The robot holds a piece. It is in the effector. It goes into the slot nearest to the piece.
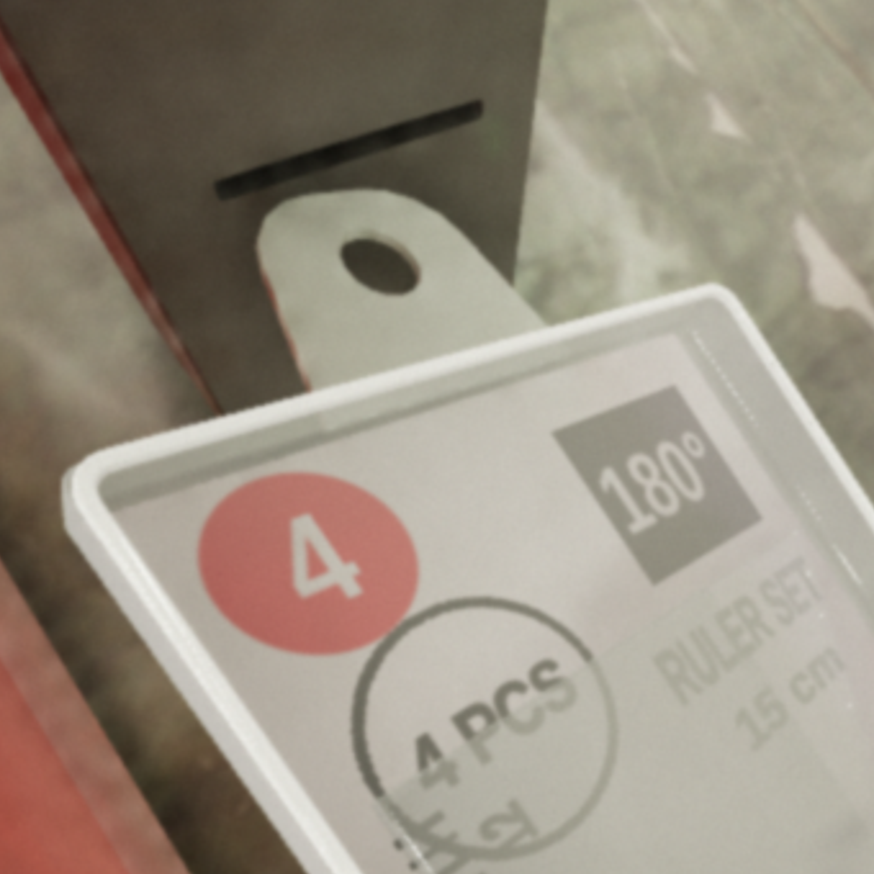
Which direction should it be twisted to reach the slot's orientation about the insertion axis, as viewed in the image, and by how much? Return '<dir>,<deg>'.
counterclockwise,18.4

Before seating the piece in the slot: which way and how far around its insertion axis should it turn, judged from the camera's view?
counterclockwise 18.4°

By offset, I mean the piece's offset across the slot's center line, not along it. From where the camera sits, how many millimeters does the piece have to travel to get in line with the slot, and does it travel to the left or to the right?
4.6 mm, to the right

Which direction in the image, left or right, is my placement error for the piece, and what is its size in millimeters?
Left, 4.6 mm

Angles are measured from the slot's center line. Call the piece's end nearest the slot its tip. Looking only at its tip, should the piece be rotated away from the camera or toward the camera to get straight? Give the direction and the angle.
Away from the camera, 1.7°

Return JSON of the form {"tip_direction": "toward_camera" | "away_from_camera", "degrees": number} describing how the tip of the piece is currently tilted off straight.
{"tip_direction": "toward_camera", "degrees": 1.7}

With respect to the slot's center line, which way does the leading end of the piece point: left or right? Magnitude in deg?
right, 0.9°
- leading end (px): x=333, y=195
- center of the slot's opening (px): x=358, y=147
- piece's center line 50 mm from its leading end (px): x=621, y=629
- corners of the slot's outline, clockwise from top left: x=212, y=181, x=482, y=97, x=481, y=118, x=220, y=202
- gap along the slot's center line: 3.5 mm
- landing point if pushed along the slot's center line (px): x=312, y=165
